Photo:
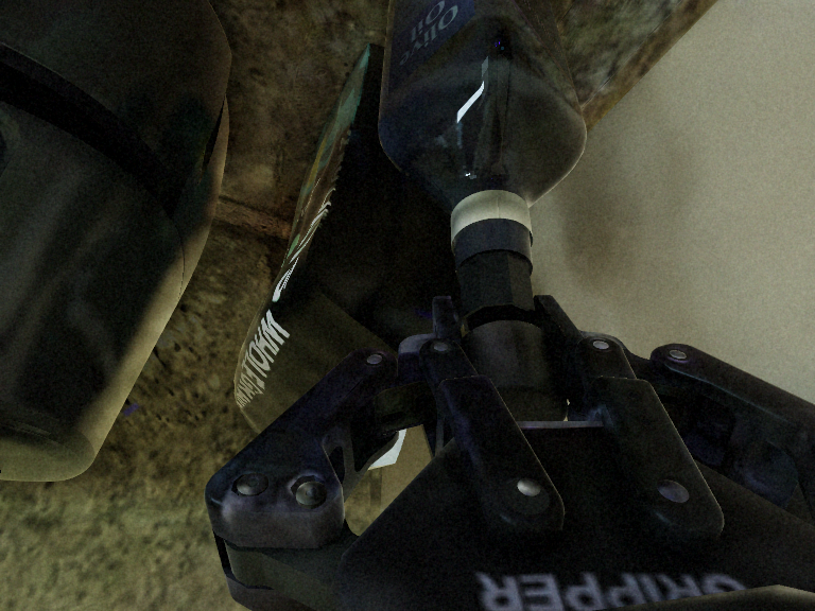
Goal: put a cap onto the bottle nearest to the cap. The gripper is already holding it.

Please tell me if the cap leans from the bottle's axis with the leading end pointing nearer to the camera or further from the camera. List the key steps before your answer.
If it were straight, the cap would be seen about 65° from end-on
It's seen about 51° from end-on
Its back end leans 65 - 51 = 14° nearer to the camera, so its leading end points further from the camera
Answer: further
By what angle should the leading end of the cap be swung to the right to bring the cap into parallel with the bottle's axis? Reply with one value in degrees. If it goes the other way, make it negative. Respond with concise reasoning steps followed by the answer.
Leading end at (501, 352)
20 mm back along its center line: (511, 402)
If it were straight, that would be at (507, 410)
The difference has a component of 4.4 px to the right
At about 3.27 px/mm, that's 4.4 / 3.27 = 1.3 mm
Its back end leans asin(1.3 / 20) = 4° that way, so its leading end points to the left
Answer: 4
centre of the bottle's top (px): (498, 321)
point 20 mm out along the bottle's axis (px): (503, 374)
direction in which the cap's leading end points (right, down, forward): [0.01, -0.69, 0.72]
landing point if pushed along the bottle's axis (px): (498, 320)
